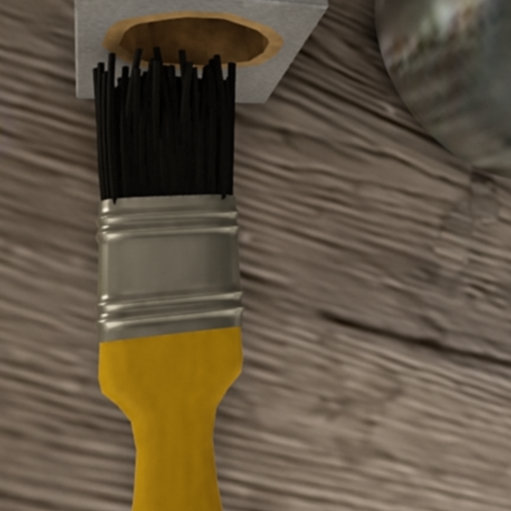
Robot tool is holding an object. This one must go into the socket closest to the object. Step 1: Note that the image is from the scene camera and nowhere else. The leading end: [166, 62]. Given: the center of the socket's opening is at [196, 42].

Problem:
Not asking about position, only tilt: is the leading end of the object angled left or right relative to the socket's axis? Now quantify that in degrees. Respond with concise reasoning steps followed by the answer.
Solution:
Leading end at [166, 62]
50 mm back along its center line: [171, 296]
If it were straight, that would be at [175, 296]
The difference has a component of 4.3 px left
At about 5.48 px/mm, that's 4.3 / 5.48 = 0.8 mm
Its tail end leans asin(0.8 / 50) = 1° that way, so its leading end points right
So: right, 1°

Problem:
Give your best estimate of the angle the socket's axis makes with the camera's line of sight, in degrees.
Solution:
63°

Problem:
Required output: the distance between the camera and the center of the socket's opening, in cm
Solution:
14.6 cm

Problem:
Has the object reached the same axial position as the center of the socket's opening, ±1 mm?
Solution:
no

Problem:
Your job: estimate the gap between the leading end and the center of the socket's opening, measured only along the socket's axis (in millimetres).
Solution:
4.0 mm

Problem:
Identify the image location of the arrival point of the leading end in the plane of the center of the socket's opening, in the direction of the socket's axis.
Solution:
[165, 45]

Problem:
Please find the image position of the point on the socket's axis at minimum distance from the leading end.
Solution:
[197, 59]

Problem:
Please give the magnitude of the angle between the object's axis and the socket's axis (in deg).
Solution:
1°
